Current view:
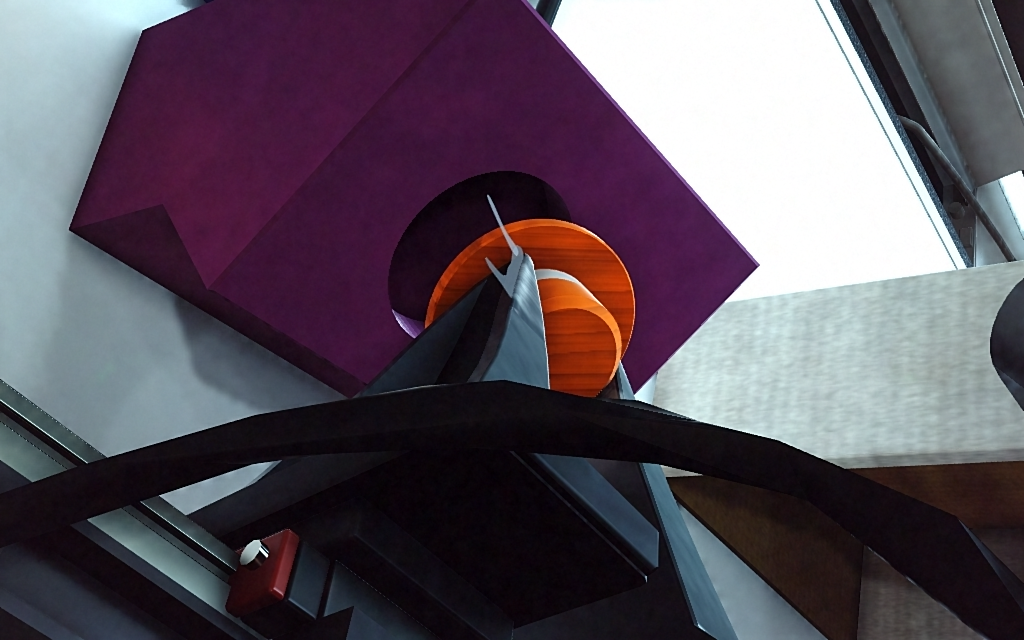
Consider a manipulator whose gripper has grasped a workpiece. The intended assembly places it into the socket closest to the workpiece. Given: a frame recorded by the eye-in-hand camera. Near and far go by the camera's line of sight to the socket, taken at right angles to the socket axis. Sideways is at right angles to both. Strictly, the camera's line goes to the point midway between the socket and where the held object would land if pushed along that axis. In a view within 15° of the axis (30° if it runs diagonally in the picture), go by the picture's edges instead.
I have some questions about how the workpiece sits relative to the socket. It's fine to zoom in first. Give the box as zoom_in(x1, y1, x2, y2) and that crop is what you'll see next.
zoom_in(270, 150, 670, 550)
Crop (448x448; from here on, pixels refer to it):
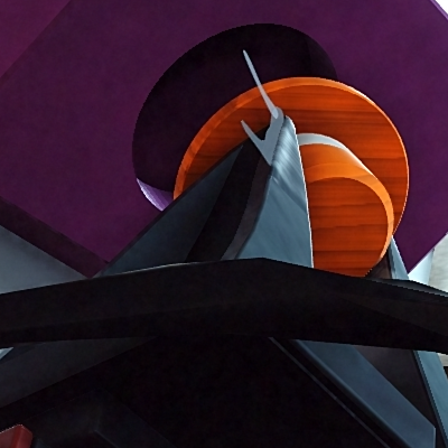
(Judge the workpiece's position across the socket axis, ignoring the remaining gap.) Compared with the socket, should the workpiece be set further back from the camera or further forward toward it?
Further back
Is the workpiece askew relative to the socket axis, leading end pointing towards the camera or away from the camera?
Away
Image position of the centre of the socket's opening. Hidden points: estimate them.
[239, 128]
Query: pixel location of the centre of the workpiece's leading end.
[290, 191]
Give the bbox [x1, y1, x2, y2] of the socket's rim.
[132, 23, 339, 223]
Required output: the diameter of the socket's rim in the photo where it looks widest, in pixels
230 px
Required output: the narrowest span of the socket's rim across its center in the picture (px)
172 px
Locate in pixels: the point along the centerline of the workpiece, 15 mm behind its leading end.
[325, 234]
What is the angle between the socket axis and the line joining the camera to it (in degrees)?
42°
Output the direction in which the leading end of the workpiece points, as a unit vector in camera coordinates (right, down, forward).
[-0.31, -0.40, 0.86]
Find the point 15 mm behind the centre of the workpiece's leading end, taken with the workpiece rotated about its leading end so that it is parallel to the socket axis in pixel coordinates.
[340, 248]
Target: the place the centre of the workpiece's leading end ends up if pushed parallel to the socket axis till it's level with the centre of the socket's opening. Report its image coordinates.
[234, 127]
